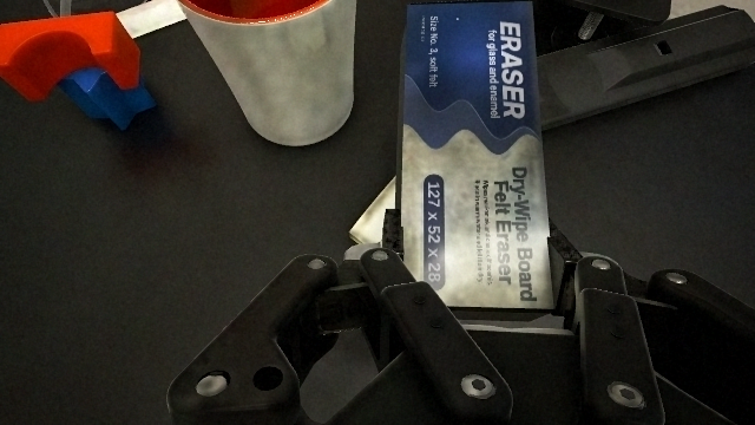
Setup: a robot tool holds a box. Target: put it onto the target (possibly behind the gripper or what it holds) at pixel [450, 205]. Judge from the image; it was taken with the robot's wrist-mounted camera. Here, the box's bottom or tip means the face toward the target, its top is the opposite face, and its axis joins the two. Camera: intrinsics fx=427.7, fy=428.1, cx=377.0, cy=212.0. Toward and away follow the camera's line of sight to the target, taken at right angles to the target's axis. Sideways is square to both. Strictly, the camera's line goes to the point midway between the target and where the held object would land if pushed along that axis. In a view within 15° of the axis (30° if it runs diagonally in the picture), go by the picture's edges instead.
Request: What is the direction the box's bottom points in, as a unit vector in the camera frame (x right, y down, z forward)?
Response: [0.07, 0.30, 0.95]
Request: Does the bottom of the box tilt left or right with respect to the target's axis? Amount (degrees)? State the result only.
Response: Right, 2 deg
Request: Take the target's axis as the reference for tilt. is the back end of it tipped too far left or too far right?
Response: left
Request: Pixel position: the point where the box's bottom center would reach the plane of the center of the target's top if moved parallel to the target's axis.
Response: (437, 224)
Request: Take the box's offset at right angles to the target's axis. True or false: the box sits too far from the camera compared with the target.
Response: False
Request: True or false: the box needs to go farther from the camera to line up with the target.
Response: True
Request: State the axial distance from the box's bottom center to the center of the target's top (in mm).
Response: 67 mm
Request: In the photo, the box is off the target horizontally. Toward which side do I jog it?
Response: The right side
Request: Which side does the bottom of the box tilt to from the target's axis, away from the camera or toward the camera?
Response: Away
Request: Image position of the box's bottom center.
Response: (458, 168)
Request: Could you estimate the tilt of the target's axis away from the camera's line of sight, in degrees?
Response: 26 deg
